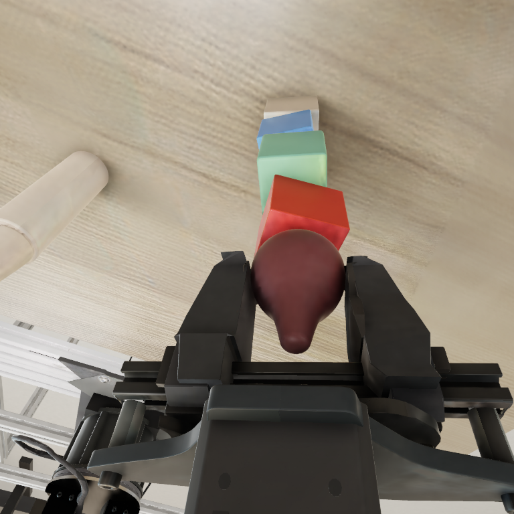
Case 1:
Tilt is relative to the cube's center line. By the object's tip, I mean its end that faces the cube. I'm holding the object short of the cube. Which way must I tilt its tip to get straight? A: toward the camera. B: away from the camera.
A
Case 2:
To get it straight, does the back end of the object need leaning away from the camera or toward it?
Away from the camera
